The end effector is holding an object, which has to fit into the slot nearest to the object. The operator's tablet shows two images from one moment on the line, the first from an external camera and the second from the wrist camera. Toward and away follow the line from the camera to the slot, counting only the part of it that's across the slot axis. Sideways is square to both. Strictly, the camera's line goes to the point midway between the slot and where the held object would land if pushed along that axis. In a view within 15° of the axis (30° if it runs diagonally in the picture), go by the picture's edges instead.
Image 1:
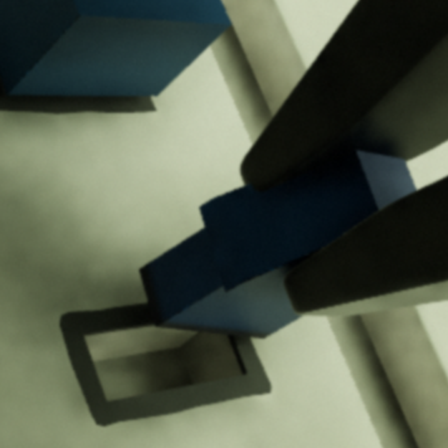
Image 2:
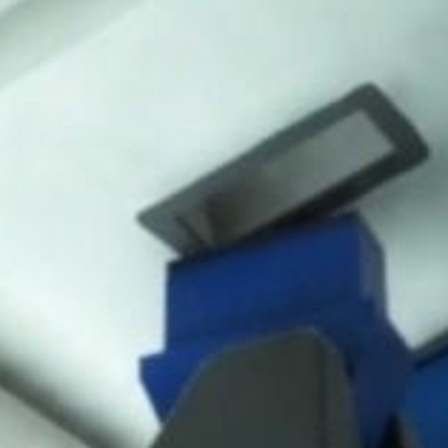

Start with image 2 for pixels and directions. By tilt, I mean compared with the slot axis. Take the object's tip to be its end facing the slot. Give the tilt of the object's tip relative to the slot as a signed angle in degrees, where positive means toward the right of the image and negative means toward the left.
+12.1°

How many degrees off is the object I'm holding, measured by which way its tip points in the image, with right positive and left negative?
12.1°

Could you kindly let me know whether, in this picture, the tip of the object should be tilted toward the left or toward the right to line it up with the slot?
The tip should be tilted toward the left.

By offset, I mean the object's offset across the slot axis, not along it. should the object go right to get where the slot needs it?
yes

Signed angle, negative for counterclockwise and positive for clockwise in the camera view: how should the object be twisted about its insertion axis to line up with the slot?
-5.6°

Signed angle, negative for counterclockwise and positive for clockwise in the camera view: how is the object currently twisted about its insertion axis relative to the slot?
5.6°

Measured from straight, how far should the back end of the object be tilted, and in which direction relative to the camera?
2.9°, toward the camera

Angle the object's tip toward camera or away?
away

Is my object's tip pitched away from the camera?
No.

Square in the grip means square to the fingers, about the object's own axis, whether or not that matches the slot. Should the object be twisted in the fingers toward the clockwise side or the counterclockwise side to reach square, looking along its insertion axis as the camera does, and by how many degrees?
the counterclockwise side, 5.2 degrees

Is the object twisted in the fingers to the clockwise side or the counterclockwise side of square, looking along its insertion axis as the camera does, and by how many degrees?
the clockwise side, 5.2 degrees

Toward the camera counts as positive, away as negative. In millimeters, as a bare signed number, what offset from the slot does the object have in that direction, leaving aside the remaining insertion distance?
-5

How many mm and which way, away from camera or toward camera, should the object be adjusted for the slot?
5 mm toward the camera.
